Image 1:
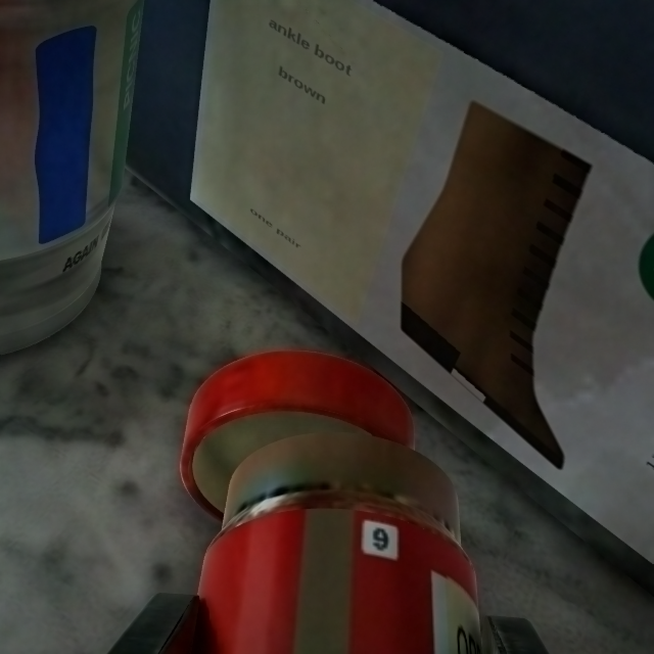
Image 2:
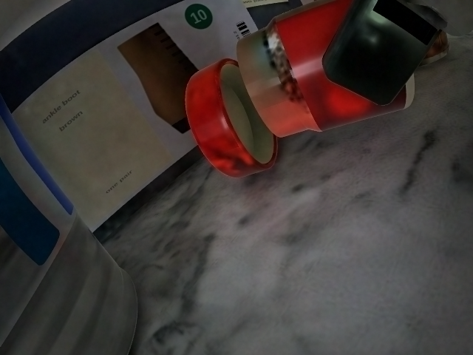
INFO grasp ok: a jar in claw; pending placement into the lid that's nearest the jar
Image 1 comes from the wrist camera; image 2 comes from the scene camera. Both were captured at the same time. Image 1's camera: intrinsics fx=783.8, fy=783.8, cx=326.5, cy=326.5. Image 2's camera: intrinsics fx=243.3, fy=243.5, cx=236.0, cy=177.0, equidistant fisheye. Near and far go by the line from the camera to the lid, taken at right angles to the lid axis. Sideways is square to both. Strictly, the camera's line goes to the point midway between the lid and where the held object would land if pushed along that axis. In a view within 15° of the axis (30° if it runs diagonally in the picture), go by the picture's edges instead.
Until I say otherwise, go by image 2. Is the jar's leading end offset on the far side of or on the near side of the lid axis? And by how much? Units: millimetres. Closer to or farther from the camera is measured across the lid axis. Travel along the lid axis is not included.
far side, 6.2 mm

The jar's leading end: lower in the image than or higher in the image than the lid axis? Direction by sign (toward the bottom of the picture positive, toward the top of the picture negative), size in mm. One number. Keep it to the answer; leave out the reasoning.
-6.8

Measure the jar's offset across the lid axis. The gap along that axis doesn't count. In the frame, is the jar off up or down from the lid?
up

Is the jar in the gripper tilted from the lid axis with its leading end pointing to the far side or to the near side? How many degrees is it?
0°

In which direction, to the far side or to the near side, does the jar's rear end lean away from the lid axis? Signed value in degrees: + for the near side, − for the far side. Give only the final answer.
0

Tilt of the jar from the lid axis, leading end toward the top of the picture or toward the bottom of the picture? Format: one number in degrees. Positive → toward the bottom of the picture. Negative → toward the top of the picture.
-1

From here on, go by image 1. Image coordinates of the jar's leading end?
x=342, y=504

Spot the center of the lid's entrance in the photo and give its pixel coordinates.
x=296, y=482

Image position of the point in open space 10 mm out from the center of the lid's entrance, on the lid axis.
x=292, y=529

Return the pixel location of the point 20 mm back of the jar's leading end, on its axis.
x=336, y=612

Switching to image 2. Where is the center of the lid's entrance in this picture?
x=252, y=111

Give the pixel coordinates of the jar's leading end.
x=265, y=86

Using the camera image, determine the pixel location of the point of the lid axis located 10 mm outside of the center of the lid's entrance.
x=277, y=101

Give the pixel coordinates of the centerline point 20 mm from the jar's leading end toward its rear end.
x=314, y=68

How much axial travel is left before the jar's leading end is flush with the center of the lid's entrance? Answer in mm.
6.4 mm

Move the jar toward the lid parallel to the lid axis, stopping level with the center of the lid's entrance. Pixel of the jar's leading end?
x=250, y=92

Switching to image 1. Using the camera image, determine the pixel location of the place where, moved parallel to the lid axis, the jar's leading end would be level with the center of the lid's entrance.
x=343, y=474

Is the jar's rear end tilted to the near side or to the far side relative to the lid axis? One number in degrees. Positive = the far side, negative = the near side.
1
